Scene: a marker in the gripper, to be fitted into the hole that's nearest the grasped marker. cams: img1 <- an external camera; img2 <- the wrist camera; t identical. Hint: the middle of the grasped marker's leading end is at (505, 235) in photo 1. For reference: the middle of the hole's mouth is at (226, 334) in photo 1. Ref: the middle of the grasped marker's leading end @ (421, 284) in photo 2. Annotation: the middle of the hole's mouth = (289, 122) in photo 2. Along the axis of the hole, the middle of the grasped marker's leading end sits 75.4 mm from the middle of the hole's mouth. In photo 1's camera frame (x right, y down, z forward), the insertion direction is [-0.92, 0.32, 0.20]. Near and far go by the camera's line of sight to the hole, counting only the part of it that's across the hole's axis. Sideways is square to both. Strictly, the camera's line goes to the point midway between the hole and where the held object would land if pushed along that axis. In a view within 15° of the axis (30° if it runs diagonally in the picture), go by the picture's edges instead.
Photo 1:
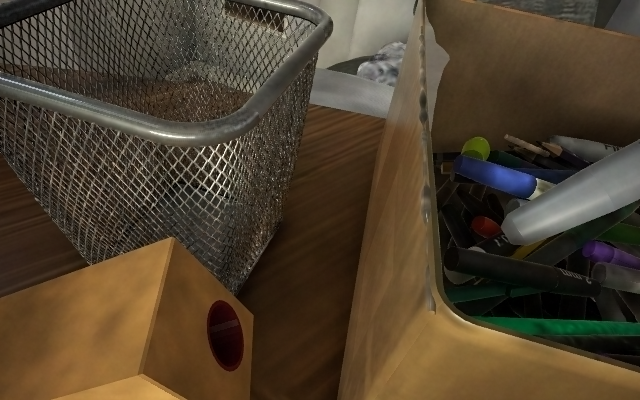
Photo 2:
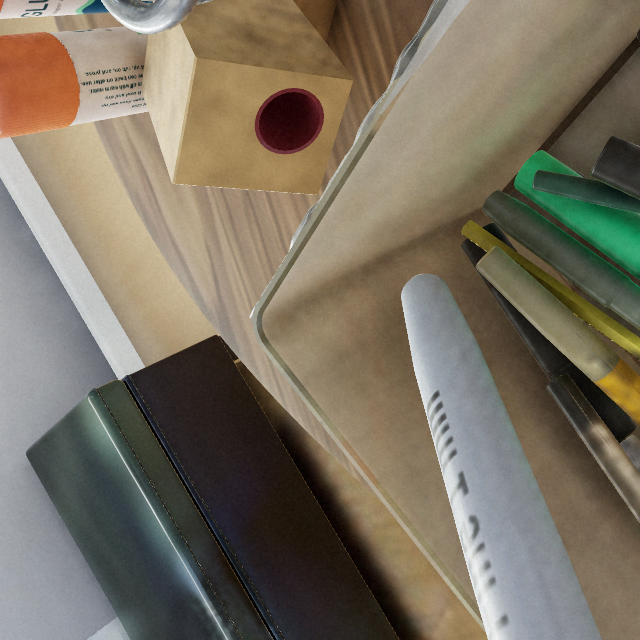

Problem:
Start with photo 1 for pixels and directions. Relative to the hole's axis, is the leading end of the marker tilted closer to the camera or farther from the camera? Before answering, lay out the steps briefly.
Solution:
If it were straight, the marker would be seen about 100° from end-on
It's seen about 90° from end-on
Its rear end leans 100 - 90 = 10° closer to the camera, so its leading end points farther from the camera
So: Farther
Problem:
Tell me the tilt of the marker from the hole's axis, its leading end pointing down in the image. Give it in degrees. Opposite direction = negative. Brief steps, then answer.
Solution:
Leading end at (505, 235)
20 mm back along its center line: (589, 194)
If it were straight, that would be at (592, 209)
The difference has a component of 15.3 px up in the image
At about 4.46 px/mm, that's 15.3 / 4.46 = 3.4 mm
Its rear end leans asin(3.4 / 20) = 10° that way, so its leading end points down in the image
So: 10
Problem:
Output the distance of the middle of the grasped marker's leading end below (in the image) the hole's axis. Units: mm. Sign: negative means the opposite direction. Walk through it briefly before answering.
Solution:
Leading end at (505, 235), hole at (226, 334)
Gap along the axis ≈ 75.4 mm
Pushed straight in, it lands at (232, 317)
Its miss has a component of 15.0 px up in the image
Scale that way ≈ 3.76 px/mm
Offset = 15.0 / 3.76 = 4.0 mm
So: -4.0
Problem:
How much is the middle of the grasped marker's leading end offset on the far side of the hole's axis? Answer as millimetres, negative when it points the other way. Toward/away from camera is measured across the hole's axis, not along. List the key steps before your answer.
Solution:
Photo 1: leading end at (505, 235), hole at (226, 334)
Photo 2: leading end at (421, 284), hole at (289, 122)
Let g be the gap along the axis, d the offset away from photo 1's camera, and s the offset downward in photo 1
s ≈ -4.0 mm
In photo 1 it looks 68.5 mm out along the axis: 0.88 g + 0.48 d + 0.01 s = 68.5
In photo 2 it looks 5.7 mm across the axis (right is positive): 0.99 d - 0.13 s = 5.7
Solving: g = 75.0 mm, d = 5.2 mm
So: 5.2
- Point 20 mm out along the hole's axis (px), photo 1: (295, 314)
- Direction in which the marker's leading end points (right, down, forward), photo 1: [-0.80, 0.50, 0.32]
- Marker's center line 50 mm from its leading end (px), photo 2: (494, 494)
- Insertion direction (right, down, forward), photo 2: [-0.30, -0.65, 0.70]
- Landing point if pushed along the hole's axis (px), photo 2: (303, 100)
